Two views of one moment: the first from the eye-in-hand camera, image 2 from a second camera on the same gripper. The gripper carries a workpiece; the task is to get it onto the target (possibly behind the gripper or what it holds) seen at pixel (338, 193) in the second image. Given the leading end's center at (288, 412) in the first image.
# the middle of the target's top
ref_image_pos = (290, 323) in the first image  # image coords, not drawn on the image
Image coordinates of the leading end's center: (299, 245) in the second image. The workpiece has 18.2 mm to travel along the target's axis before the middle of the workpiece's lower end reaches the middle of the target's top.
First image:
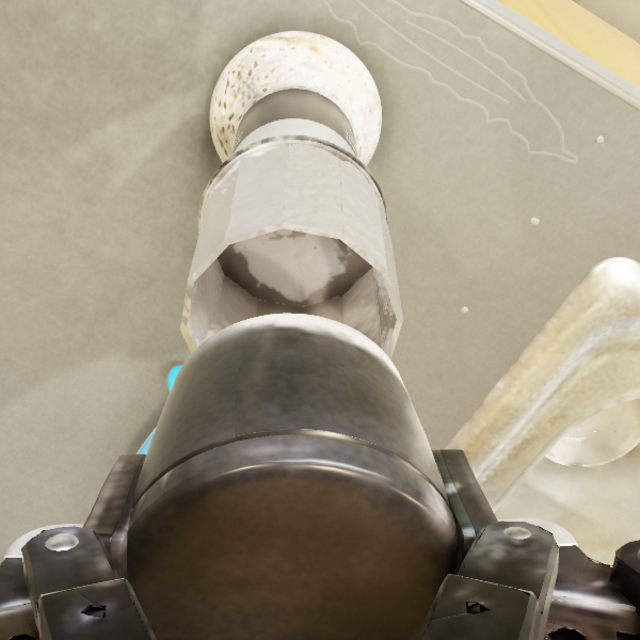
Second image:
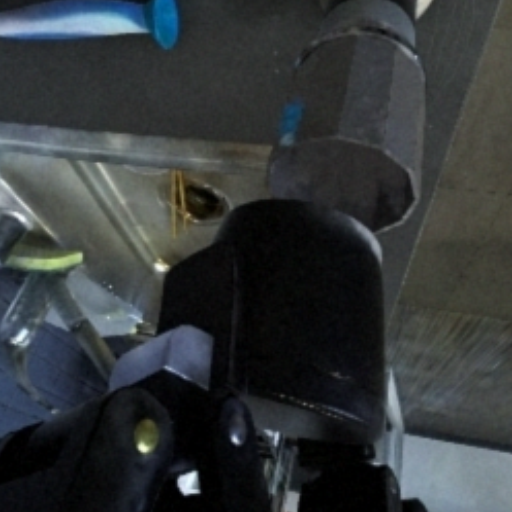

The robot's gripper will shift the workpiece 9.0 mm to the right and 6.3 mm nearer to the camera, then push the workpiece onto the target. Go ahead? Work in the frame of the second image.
Yes. It's already straight, so go ahead.
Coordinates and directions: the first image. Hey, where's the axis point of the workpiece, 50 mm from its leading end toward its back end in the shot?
(287, 593)
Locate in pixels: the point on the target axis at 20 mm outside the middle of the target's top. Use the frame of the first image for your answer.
(288, 374)
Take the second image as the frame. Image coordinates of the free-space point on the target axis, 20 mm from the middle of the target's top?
(329, 245)
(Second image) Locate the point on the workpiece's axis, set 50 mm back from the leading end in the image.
(262, 410)
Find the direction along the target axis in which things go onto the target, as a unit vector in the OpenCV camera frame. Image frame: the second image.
[0.23, -0.82, 0.52]
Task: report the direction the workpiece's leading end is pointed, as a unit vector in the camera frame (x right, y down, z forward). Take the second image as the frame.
[0.22, -0.84, 0.50]
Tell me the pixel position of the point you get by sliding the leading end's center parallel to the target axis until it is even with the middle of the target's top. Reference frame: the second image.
(309, 200)
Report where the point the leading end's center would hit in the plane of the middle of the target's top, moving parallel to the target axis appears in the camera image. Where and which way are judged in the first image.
(290, 365)
